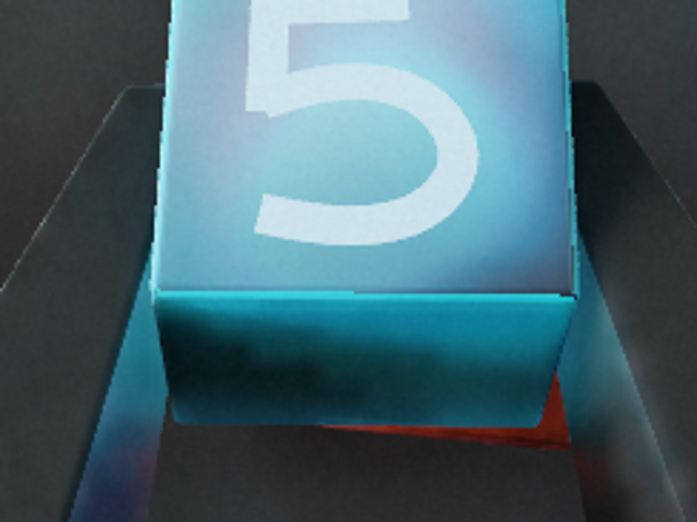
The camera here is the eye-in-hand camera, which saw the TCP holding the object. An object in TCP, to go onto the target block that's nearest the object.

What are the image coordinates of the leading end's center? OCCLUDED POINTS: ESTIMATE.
[359, 250]
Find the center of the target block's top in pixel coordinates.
[423, 259]
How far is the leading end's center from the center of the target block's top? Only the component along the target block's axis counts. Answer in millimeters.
Can't tell exactly when looking along the axis: probably 1 to 21 mm. A look from the side would help.
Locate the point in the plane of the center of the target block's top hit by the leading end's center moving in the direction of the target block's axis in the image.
[353, 257]
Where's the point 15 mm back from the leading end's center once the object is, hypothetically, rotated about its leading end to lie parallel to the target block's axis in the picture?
[372, 237]
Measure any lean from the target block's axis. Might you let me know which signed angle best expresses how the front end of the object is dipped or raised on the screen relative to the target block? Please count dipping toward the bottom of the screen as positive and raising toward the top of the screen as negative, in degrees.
+17°
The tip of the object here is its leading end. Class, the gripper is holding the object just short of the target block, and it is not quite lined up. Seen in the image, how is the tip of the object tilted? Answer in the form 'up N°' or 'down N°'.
down 17°
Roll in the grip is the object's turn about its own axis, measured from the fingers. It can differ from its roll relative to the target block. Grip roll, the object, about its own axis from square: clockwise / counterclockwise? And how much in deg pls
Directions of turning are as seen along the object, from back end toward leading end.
2° clockwise
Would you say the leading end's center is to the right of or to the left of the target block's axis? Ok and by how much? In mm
6.3 mm left
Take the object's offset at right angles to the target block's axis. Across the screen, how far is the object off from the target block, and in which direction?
6.3 mm to the left
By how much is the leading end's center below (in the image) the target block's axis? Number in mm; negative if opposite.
-0.2
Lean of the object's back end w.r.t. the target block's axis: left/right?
left
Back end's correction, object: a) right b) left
a
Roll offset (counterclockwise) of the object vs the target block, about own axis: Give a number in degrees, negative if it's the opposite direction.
5
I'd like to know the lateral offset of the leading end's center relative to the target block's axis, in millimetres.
6.3
